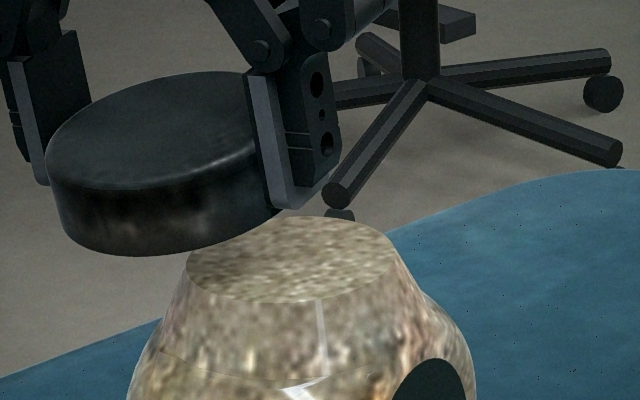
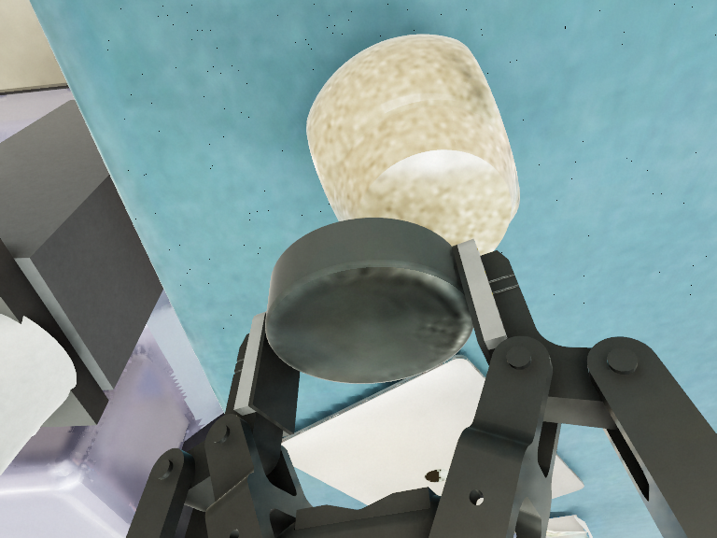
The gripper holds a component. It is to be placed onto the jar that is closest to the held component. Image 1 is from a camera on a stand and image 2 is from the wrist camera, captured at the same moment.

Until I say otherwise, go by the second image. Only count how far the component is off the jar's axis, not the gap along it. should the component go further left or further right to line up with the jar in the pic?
further right

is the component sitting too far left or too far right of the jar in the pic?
too far left

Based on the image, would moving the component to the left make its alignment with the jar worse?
Yes

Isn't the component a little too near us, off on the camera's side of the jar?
No

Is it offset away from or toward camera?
Away

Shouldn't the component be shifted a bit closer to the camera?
Yes

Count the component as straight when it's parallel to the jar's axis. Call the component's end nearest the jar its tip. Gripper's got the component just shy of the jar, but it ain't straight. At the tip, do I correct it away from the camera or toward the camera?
Away

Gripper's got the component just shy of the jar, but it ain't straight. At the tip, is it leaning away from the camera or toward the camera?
Toward

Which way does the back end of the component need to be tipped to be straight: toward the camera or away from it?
The back end needs to be tipped toward the camera.
